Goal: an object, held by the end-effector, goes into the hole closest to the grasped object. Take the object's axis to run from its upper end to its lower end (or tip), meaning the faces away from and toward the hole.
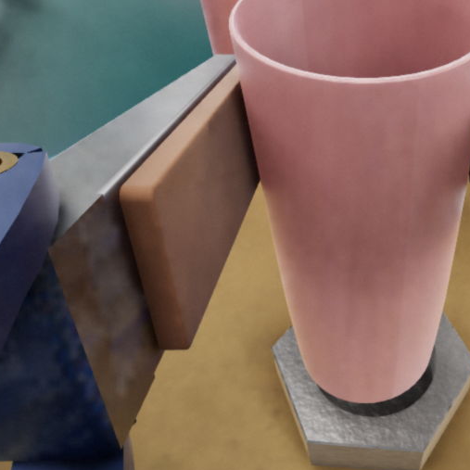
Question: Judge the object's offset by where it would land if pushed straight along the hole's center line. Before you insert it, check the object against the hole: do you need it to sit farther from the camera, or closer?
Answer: Farther

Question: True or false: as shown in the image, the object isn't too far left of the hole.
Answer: False
